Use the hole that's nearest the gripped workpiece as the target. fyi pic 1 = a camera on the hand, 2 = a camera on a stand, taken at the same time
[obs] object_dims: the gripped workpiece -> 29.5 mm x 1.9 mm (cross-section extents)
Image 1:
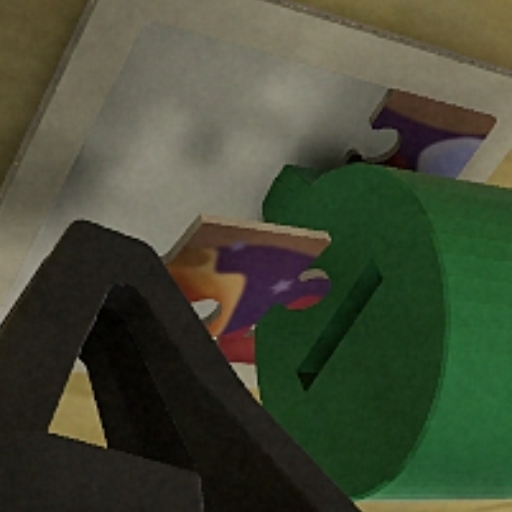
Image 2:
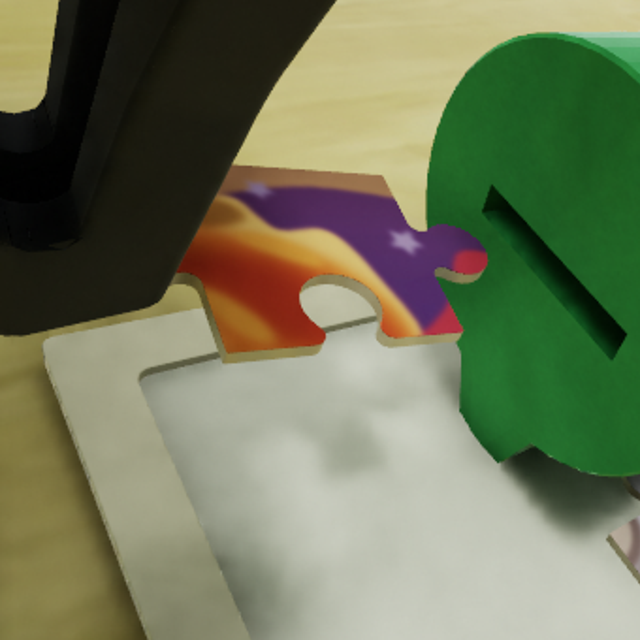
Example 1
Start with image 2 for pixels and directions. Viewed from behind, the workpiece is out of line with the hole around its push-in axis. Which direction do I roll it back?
Counterclockwise

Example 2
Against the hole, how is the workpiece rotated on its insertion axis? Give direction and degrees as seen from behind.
Clockwise 5°

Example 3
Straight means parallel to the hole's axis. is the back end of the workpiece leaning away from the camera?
no

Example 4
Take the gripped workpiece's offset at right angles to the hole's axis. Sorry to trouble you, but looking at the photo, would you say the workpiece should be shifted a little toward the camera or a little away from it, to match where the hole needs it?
toward

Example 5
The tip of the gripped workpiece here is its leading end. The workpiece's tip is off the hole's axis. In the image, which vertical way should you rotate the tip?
Up

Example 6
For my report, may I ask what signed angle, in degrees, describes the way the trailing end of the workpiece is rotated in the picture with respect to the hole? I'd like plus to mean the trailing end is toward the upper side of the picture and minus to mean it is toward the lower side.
+11°

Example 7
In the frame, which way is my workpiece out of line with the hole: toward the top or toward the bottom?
top
